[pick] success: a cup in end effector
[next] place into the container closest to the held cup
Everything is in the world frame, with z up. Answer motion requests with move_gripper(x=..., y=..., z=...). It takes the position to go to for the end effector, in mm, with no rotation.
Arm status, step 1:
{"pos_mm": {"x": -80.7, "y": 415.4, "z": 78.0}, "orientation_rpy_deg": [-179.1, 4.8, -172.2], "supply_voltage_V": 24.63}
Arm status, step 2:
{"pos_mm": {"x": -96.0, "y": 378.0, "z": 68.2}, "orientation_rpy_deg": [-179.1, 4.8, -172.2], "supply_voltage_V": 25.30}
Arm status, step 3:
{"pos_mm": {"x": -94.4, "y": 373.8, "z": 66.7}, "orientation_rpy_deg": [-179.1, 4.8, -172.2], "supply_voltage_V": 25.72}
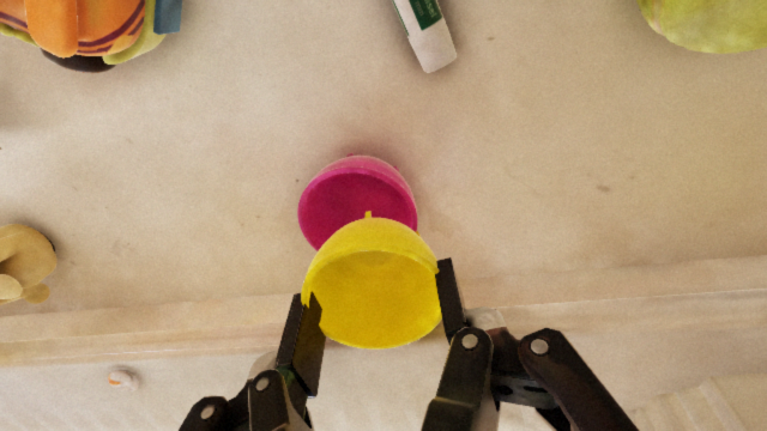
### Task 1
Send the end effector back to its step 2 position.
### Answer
move_gripper(x=-96.0, y=378.0, z=68.2)

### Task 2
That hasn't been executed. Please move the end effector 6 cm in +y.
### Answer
move_gripper(x=-94.4, y=433.8, z=66.7)
